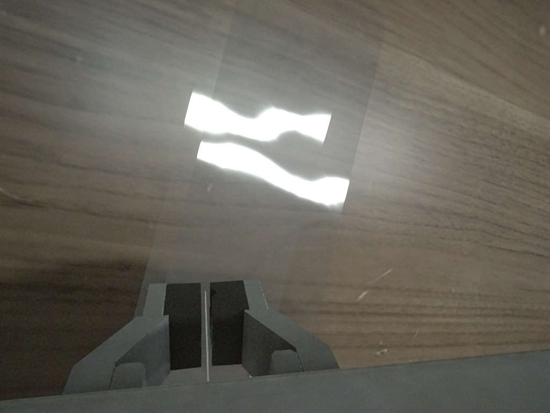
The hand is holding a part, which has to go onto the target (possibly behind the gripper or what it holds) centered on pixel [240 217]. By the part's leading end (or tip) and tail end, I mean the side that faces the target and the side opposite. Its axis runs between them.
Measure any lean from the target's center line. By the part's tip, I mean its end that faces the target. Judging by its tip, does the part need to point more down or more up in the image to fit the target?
up
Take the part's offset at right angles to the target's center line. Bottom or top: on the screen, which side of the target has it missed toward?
top
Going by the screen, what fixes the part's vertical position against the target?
Bring it lower
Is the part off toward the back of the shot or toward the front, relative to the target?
Toward the back
